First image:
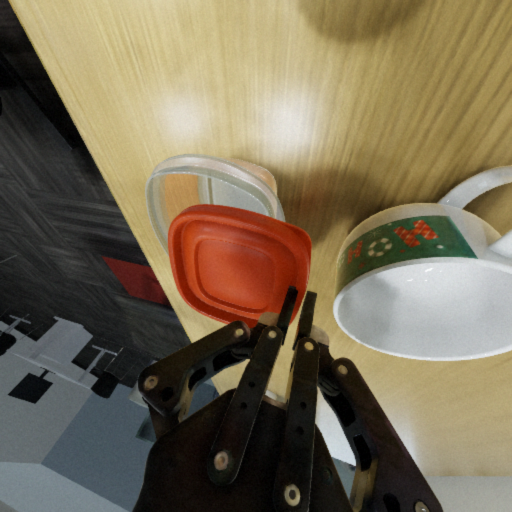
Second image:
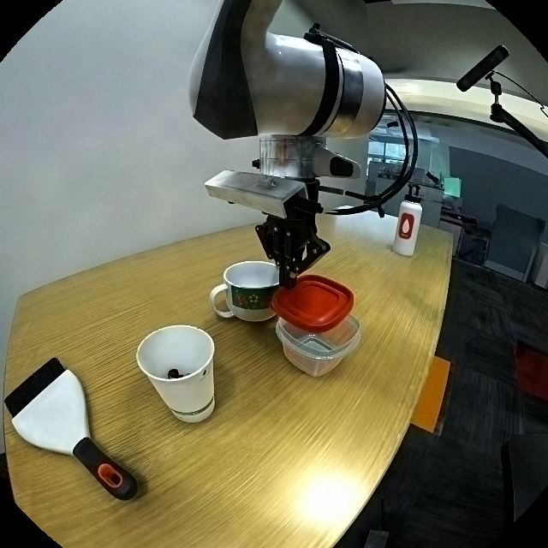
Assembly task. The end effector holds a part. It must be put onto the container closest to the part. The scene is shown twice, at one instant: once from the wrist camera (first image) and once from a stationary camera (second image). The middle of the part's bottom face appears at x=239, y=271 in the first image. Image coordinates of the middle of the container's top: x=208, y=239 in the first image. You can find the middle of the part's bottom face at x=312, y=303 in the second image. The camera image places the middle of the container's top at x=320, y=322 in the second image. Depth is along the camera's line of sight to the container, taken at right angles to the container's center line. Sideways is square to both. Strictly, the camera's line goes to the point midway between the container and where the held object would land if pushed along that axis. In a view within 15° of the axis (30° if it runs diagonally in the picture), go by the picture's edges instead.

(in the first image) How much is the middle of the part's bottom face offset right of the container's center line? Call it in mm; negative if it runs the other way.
+35.0
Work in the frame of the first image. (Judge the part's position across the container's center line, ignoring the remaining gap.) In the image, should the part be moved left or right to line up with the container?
Left
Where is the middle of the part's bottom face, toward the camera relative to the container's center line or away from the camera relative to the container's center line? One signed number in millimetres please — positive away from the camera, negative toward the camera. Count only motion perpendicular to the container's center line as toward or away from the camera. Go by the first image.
+1.8
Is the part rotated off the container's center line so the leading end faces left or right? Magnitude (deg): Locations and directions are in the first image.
right, 5°
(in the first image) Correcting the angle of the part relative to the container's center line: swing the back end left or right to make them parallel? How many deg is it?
right, 5°
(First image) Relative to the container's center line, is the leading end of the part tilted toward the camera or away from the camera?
away
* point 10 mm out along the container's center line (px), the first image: x=203, y=247
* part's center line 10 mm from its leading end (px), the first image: x=234, y=279
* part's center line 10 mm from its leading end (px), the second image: x=312, y=298
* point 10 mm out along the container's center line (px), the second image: x=321, y=316
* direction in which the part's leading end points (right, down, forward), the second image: [0.07, 0.84, 0.55]
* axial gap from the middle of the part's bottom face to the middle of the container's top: 12.0 mm
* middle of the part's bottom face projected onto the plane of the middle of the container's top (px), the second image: x=311, y=309
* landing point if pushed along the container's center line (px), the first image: x=243, y=262
